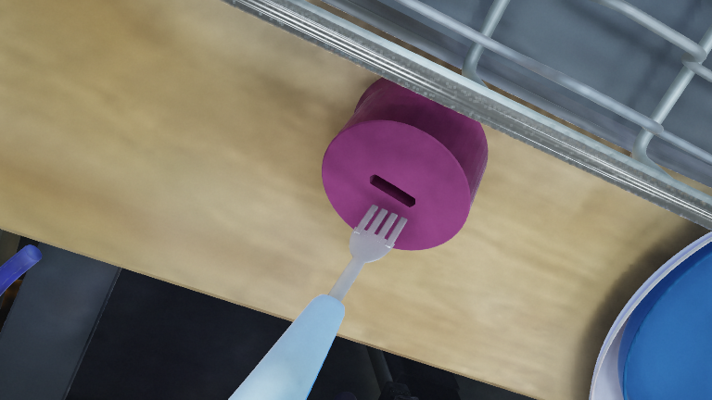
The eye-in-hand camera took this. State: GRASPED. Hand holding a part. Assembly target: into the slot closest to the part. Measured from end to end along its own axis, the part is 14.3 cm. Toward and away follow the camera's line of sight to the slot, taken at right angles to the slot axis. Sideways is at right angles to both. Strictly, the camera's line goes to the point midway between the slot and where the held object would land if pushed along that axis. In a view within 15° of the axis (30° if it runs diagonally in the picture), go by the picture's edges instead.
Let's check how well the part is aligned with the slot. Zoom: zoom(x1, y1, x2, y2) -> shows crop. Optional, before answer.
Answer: zoom(260, 160, 480, 380)
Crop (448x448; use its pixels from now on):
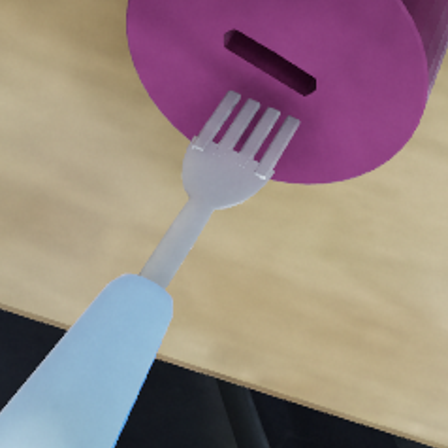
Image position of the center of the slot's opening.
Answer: (269, 62)
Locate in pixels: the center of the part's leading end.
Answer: (264, 105)
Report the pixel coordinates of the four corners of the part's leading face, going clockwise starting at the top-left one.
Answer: (229, 88), (301, 118), (300, 123), (228, 93)
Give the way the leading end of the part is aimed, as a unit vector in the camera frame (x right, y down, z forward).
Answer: [0.43, -0.60, 0.67]
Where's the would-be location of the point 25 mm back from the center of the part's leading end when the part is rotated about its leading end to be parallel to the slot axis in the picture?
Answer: (225, 177)
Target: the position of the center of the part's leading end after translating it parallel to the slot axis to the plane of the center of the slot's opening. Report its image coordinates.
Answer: (268, 99)
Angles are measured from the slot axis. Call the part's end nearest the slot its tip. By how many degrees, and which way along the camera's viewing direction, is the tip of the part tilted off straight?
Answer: 5° toward the camera
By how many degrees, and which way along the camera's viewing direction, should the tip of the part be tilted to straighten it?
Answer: 5° away from the camera
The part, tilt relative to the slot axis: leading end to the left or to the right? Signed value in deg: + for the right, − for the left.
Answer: 2
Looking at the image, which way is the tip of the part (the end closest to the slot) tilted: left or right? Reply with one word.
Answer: right
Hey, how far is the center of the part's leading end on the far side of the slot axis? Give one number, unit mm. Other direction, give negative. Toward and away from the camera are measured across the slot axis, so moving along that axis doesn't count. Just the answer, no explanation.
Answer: 9.6
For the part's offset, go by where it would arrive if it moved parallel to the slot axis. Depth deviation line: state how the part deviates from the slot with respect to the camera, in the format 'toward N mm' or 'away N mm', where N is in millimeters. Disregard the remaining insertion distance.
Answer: away 9.6 mm
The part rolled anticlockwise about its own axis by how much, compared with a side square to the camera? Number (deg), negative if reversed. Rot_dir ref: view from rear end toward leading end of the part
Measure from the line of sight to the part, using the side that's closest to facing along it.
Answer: 13
